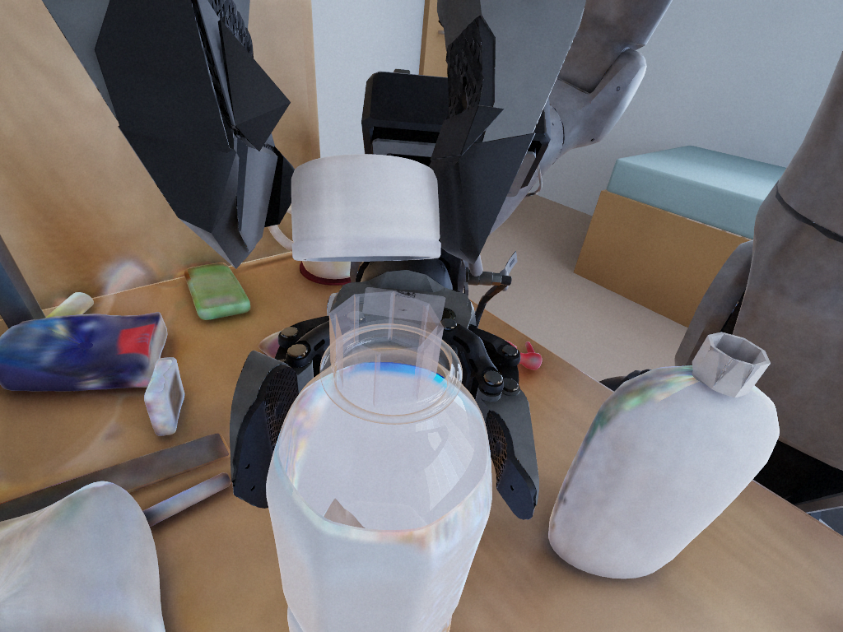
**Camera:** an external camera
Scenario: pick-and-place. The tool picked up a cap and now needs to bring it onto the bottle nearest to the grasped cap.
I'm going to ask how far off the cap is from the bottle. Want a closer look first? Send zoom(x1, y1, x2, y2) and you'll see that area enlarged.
zoom(250, 90, 550, 390)
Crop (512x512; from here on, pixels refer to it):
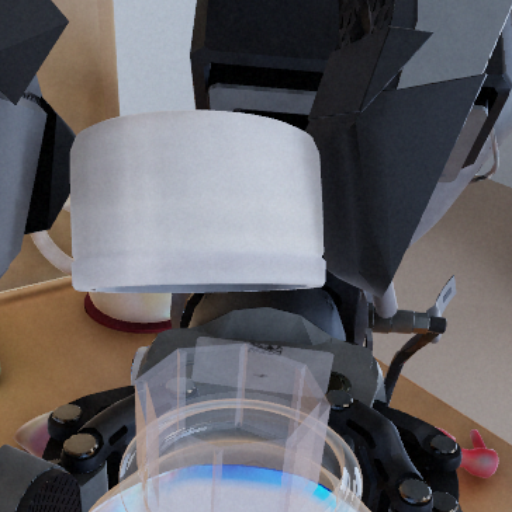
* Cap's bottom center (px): [201, 288]
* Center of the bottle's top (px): [232, 392]
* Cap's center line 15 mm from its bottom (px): [197, 161]
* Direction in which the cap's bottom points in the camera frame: [0.02, 0.99, 0.10]
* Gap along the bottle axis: 11.6 mm
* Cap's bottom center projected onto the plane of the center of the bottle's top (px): [199, 368]
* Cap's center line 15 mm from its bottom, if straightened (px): [205, 165]
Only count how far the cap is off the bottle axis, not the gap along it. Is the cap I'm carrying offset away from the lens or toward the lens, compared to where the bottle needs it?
It's offset away from the lens.
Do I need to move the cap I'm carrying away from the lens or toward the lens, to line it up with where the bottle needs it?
I need to move it toward the lens.
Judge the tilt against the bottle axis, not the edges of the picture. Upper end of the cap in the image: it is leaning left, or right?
left
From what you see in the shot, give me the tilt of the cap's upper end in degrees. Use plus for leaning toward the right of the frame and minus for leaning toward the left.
-4°
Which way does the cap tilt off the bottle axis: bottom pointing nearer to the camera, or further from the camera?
Nearer
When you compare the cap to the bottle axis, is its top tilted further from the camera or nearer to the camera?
Further
